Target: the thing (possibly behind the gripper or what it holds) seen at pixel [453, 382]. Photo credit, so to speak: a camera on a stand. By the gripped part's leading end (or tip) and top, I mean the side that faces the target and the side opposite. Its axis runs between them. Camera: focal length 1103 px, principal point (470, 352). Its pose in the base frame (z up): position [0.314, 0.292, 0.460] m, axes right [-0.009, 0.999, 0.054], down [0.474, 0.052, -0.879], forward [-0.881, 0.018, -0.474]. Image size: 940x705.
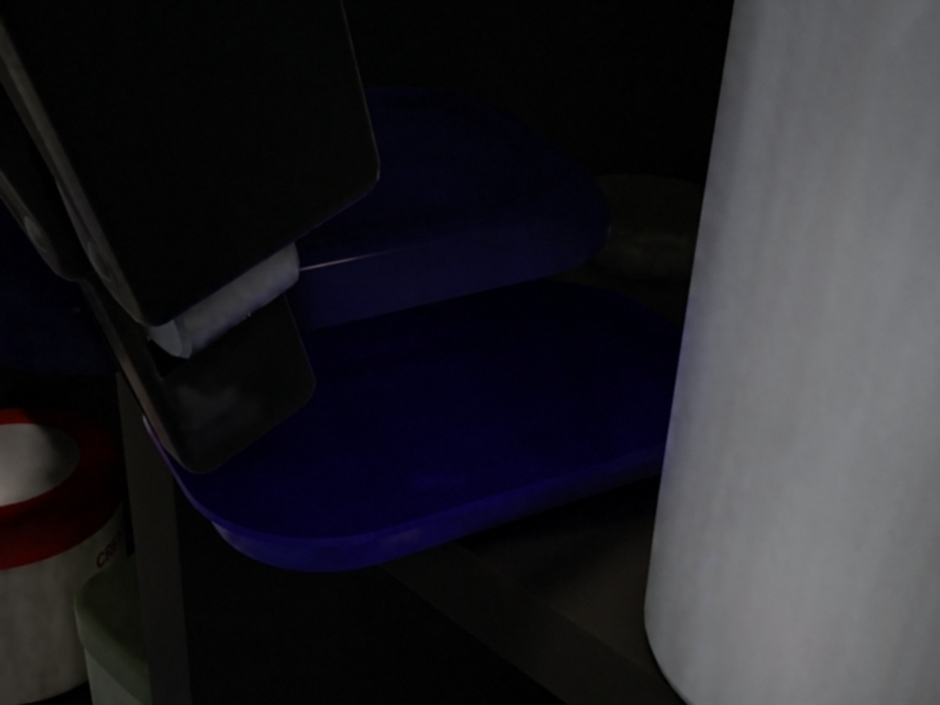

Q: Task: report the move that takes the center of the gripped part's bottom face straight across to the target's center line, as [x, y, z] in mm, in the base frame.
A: [-9.2, 30.6, 0.0]
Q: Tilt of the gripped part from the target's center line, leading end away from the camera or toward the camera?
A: Away
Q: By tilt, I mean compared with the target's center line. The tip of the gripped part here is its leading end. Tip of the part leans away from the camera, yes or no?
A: Yes
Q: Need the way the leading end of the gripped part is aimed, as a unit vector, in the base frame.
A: [-0.10, -0.03, -0.99]
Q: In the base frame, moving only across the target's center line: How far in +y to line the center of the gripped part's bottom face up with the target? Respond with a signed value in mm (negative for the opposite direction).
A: 30.6
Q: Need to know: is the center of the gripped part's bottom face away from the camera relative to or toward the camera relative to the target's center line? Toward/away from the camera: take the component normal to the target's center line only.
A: Toward
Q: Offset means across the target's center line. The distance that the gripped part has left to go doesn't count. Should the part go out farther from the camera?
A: Yes
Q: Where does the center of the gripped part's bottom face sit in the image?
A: (279, 214)
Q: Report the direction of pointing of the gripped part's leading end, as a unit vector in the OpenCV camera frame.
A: [-0.08, 0.83, 0.56]
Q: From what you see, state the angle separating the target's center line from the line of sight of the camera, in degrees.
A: 60
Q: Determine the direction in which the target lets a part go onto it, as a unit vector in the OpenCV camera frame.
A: [-0.05, 0.88, 0.47]
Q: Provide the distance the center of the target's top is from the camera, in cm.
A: 21.0 cm
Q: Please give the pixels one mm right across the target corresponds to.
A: 5.2
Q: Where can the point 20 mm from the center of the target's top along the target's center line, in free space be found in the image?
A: (458, 287)
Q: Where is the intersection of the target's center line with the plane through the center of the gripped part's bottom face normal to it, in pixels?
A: (463, 205)
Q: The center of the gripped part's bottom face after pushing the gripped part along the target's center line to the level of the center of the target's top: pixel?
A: (285, 398)
